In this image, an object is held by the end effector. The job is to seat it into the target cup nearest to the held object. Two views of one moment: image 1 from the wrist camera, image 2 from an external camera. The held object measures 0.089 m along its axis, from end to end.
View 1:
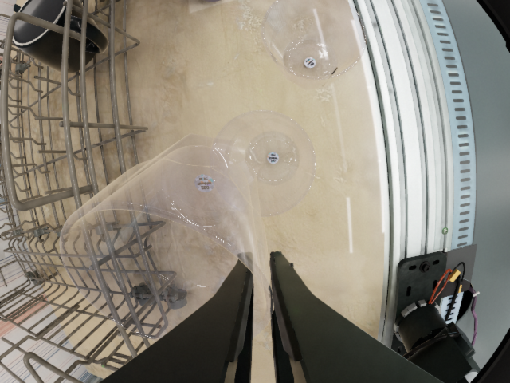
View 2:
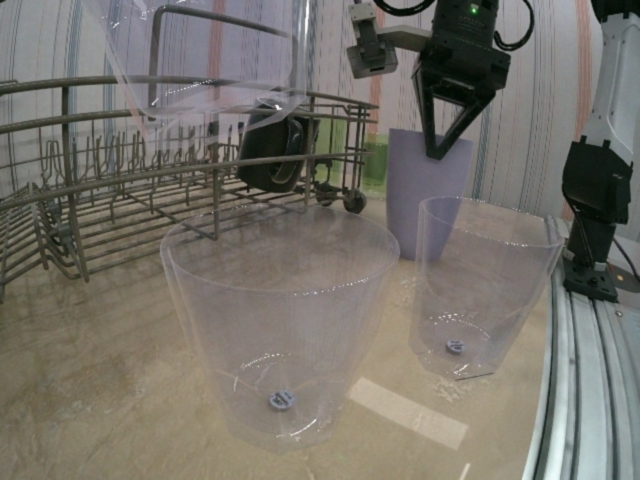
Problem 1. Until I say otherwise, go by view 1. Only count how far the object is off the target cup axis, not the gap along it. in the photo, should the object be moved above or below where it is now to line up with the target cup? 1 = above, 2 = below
1
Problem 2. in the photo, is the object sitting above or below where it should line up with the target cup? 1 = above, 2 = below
2
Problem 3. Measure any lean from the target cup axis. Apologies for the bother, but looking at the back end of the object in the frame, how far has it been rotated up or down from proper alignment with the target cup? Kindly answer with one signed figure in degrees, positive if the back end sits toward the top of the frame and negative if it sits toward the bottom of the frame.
-19.5°
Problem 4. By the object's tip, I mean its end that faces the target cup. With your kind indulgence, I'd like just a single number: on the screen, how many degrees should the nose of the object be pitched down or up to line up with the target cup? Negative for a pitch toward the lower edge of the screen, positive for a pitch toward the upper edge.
-19.5°
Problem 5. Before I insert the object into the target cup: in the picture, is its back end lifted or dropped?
Dropped
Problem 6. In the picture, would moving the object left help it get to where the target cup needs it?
No
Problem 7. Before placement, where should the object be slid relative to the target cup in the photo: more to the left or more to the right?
It should be slid more to the right.
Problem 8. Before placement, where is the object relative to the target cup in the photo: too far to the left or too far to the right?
It's too far to the left.
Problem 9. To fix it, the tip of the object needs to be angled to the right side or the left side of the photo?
It needs to be angled to the right side.
